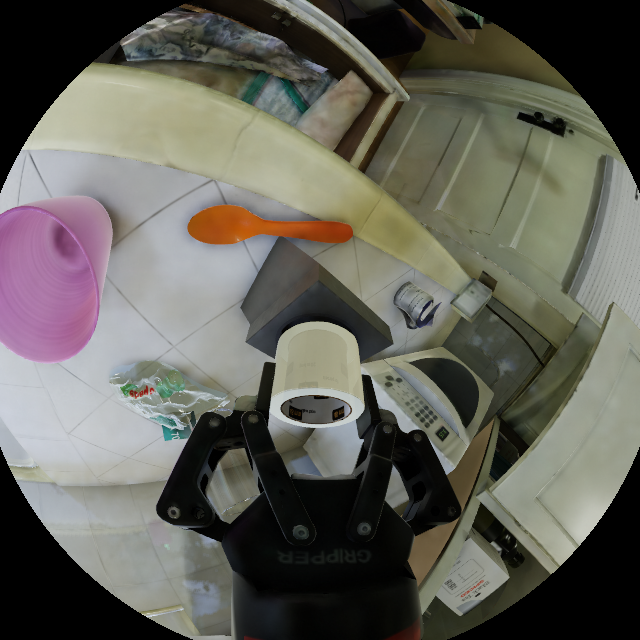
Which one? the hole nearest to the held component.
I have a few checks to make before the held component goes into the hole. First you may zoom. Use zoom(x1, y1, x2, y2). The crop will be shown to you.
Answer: zoom(240, 240, 430, 430)
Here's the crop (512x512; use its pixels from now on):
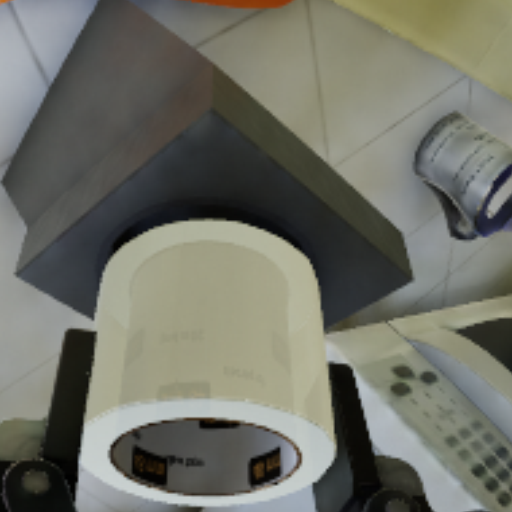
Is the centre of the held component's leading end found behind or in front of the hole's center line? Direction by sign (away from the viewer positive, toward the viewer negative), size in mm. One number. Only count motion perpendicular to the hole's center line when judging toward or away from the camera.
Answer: -8.8
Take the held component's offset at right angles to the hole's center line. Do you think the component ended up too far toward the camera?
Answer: Yes
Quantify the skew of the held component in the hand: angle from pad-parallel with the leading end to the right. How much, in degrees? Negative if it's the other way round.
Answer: 1
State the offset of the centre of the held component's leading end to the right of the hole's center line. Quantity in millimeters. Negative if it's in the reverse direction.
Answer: 0.9
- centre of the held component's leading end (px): [209, 296]
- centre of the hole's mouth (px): [206, 279]
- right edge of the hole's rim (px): [309, 281]
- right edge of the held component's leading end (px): [318, 298]
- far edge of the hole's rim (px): [205, 338]
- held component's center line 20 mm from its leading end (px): [207, 359]
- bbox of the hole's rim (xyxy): [104, 205, 308, 338]
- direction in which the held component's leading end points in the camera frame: [0.01, -0.69, 0.72]
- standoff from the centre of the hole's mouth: 13.4 mm
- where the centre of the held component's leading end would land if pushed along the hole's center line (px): [210, 259]
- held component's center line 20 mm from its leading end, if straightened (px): [207, 359]
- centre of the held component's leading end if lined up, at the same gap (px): [205, 316]
